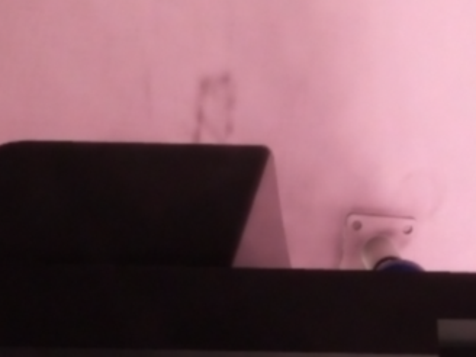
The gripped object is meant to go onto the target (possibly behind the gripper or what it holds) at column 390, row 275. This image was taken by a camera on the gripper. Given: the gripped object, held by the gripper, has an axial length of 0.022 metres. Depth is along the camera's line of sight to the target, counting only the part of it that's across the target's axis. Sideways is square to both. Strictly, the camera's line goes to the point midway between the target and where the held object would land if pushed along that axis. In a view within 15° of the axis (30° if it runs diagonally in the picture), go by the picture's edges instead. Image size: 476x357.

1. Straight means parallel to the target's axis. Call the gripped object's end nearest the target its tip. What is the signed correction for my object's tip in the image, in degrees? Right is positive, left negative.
-8°
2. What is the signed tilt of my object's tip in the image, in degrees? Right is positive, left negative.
8°
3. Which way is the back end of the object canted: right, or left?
It's canted left.
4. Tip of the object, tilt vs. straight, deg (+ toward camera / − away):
-8°
